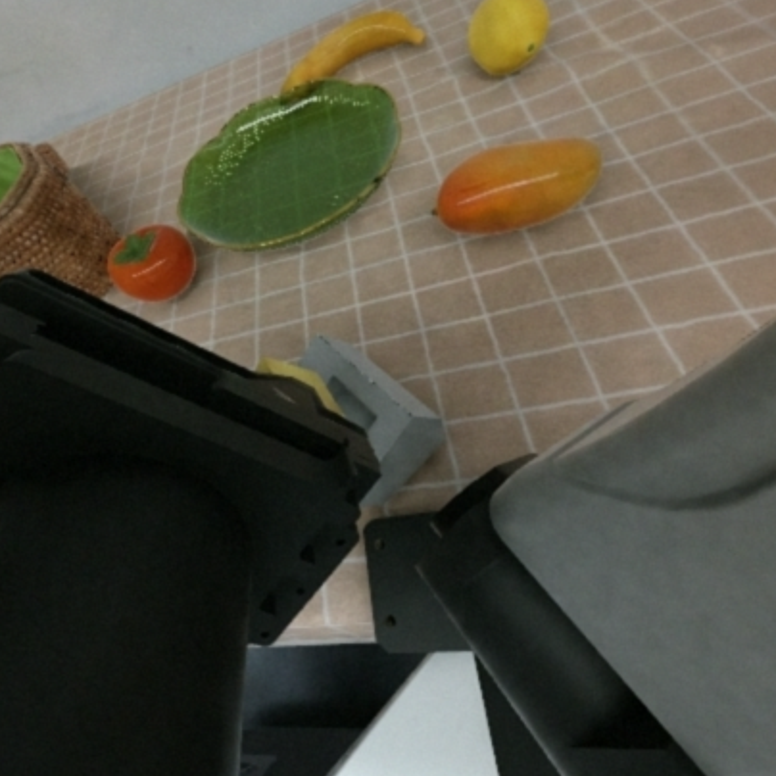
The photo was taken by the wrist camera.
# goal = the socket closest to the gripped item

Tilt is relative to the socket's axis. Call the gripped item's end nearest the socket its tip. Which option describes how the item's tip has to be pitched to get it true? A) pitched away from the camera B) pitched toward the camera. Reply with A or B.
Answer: A

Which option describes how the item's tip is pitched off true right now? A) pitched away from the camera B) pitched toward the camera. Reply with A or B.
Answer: B

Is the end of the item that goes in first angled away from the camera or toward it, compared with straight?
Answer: toward

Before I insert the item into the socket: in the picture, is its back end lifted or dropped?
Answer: Lifted

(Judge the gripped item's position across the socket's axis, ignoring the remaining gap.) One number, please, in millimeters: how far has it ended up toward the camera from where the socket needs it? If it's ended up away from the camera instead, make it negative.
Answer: +6.3 mm

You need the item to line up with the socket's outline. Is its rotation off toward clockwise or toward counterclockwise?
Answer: It's off toward clockwise.

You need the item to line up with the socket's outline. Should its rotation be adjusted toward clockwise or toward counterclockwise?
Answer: It should be adjusted toward counterclockwise.

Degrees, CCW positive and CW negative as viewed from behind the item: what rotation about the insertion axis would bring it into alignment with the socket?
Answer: 3.3°
